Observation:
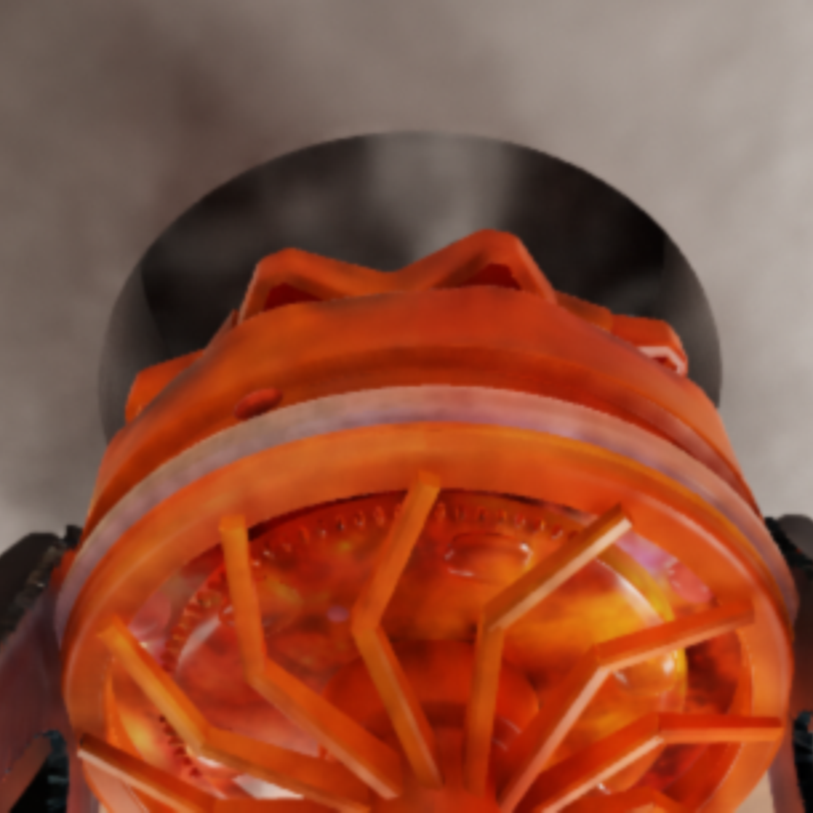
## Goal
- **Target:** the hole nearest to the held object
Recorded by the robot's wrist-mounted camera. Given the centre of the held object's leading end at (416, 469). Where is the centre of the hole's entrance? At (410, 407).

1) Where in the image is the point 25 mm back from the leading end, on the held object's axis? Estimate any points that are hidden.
(428, 732)
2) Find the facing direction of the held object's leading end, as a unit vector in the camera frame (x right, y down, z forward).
[-0.01, -0.50, 0.87]
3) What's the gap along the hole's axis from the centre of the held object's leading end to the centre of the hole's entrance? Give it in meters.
0.0034 m
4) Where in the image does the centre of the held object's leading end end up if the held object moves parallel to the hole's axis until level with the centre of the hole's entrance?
(414, 442)
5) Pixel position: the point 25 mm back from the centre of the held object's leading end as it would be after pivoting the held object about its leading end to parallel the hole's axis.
(431, 726)
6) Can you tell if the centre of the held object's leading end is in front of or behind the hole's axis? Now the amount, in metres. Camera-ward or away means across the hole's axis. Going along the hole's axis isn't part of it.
Behind, 0.0038 m
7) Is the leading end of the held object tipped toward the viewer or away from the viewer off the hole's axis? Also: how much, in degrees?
Toward, 1 degree
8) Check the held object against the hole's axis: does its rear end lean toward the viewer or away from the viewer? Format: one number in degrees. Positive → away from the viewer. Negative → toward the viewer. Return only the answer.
1
